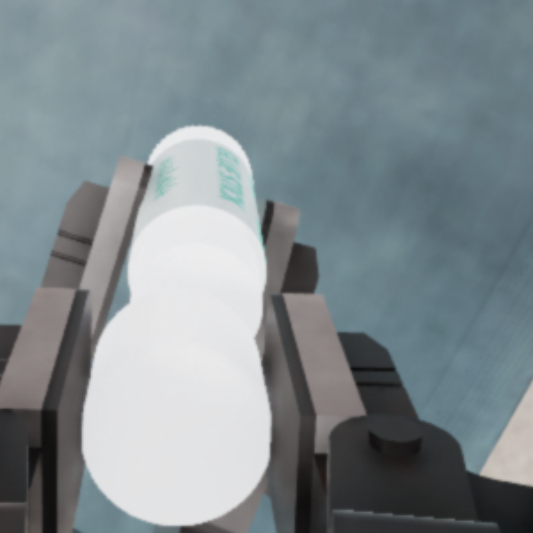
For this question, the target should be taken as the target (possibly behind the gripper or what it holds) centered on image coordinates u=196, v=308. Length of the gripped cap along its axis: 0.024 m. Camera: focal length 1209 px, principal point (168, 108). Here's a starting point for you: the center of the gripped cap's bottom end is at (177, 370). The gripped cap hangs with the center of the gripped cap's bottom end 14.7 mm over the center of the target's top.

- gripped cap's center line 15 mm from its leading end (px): (176, 409)
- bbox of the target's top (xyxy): [129, 244, 262, 370]
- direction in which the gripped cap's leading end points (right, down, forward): [0.01, -0.13, 0.99]
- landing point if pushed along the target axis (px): (178, 331)
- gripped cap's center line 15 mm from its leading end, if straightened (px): (174, 417)

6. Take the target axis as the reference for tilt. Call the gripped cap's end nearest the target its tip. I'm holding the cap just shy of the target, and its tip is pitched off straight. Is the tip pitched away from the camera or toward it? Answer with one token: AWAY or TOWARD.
AWAY

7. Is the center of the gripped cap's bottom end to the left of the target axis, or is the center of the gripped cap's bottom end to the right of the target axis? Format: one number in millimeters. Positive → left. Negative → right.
2.6

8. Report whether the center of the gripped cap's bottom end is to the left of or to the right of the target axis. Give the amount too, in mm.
2.6 mm left

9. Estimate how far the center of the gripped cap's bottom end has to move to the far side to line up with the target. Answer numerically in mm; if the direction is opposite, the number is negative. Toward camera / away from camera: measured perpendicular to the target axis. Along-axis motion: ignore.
-3.8

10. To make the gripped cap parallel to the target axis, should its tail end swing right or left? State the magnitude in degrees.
0.9° left
